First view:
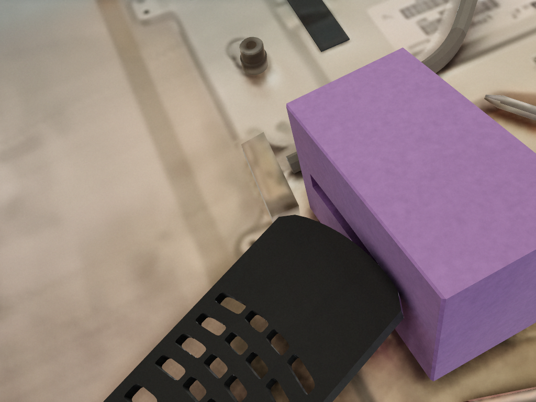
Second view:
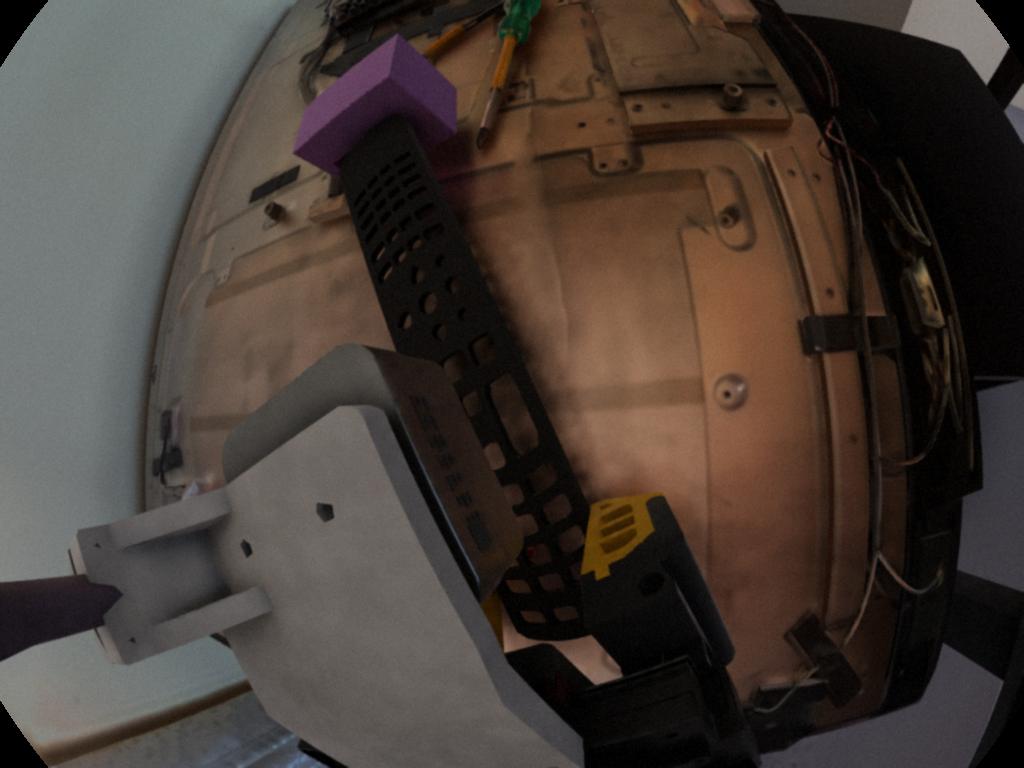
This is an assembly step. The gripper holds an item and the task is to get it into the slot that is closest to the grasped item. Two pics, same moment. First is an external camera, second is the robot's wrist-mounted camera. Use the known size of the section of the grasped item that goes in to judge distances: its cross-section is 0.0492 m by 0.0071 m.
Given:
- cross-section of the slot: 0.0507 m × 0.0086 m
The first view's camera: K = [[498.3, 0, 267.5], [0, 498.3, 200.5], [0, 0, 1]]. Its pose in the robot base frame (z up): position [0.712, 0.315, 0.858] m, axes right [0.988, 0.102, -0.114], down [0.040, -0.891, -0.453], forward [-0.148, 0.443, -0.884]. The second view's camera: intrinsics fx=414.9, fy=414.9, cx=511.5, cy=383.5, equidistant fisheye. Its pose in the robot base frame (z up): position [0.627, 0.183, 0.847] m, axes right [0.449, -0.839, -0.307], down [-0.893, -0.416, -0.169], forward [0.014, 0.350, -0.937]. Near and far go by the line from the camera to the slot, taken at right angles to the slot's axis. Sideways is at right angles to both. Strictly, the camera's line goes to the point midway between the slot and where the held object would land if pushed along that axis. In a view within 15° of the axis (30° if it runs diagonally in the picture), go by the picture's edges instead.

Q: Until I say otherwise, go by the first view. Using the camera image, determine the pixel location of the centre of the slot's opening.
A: (347, 229)
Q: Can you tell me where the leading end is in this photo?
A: (352, 244)
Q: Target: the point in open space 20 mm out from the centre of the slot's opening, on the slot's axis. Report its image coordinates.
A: (293, 257)
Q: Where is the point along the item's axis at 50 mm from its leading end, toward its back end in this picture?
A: (237, 372)
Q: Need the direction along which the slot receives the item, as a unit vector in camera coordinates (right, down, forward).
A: [0.89, -0.45, 0.11]
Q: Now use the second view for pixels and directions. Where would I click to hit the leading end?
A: (368, 137)
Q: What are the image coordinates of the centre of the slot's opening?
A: (365, 146)
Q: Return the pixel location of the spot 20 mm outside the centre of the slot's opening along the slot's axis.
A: (361, 171)
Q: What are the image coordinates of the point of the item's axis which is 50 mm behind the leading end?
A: (390, 197)
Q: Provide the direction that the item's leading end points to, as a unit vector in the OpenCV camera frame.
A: [-0.40, -0.89, 0.19]
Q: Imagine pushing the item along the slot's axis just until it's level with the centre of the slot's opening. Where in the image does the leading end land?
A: (368, 133)
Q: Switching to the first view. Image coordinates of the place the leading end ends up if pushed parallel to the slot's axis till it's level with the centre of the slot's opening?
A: (361, 239)
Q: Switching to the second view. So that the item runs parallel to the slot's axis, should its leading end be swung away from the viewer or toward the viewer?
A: Toward
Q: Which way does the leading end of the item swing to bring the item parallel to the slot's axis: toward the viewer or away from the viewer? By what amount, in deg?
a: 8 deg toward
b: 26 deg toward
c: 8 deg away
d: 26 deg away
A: a
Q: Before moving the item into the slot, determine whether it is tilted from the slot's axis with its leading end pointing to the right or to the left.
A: Left
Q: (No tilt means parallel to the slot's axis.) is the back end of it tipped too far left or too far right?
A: right
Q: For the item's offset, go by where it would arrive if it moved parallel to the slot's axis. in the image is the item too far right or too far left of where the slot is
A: too far right
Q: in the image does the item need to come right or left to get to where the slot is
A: left
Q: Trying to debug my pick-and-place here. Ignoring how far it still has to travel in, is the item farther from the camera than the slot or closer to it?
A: Closer
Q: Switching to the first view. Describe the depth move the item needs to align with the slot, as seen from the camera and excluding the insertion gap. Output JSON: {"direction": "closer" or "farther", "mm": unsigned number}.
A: {"direction": "farther", "mm": 10}
